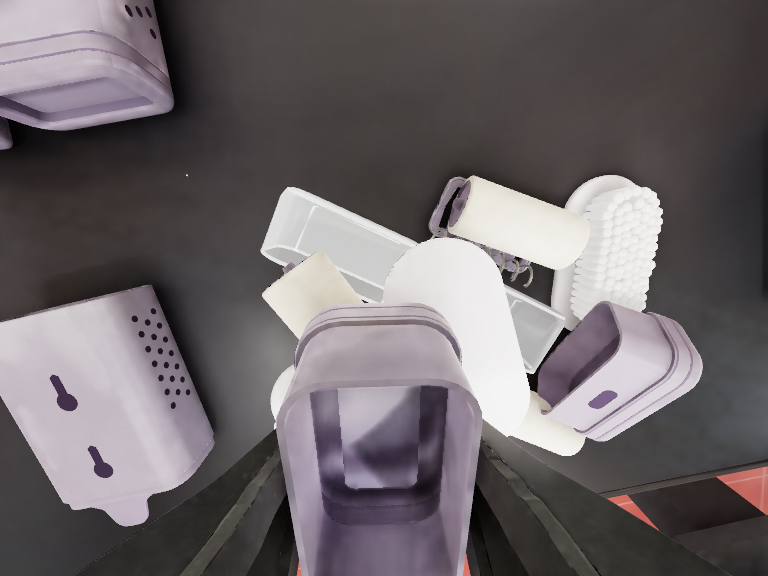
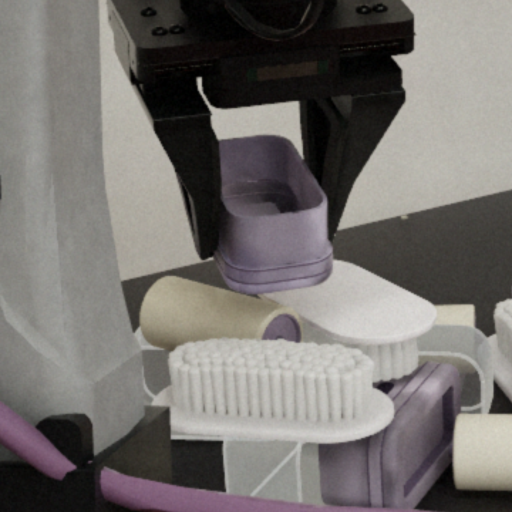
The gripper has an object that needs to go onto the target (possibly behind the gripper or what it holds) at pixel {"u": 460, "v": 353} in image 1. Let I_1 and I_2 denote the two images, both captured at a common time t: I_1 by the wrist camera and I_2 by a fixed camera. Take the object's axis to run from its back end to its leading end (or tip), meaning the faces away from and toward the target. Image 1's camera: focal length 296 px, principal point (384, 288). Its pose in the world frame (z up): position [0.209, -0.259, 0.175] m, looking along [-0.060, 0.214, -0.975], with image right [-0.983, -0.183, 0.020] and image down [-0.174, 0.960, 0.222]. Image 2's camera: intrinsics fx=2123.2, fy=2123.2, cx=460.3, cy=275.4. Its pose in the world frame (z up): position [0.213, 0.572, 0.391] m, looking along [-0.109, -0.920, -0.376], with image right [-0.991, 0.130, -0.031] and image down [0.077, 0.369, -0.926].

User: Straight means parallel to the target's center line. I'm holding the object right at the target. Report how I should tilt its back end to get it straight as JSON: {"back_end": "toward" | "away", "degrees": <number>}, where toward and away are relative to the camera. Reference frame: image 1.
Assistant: {"back_end": "toward", "degrees": 7}
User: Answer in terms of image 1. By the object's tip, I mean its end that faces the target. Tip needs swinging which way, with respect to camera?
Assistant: Away from the camera.
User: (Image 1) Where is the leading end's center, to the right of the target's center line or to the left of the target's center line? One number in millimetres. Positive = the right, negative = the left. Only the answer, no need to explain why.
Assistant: -32.9
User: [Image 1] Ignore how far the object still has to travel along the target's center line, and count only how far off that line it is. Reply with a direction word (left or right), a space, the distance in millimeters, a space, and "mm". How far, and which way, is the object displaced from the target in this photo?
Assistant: left 32.9 mm
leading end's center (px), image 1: (379, 408)
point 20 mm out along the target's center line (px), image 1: (476, 379)
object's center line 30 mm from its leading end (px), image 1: (382, 506)
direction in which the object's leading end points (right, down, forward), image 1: [-0.03, -0.34, 0.94]
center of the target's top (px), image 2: (343, 295)
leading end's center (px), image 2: (262, 248)
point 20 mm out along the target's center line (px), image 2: (341, 249)
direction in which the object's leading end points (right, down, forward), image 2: [-0.02, 0.88, 0.48]
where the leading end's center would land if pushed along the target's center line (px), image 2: (267, 312)
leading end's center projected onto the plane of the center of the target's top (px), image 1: (379, 366)
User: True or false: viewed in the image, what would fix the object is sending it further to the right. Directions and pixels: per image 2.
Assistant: True
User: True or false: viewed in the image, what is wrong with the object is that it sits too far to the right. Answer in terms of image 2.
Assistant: False
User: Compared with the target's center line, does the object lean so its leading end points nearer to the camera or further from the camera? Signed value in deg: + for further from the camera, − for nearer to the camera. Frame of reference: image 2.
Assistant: 7
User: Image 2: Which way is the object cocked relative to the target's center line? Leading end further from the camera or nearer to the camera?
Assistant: further
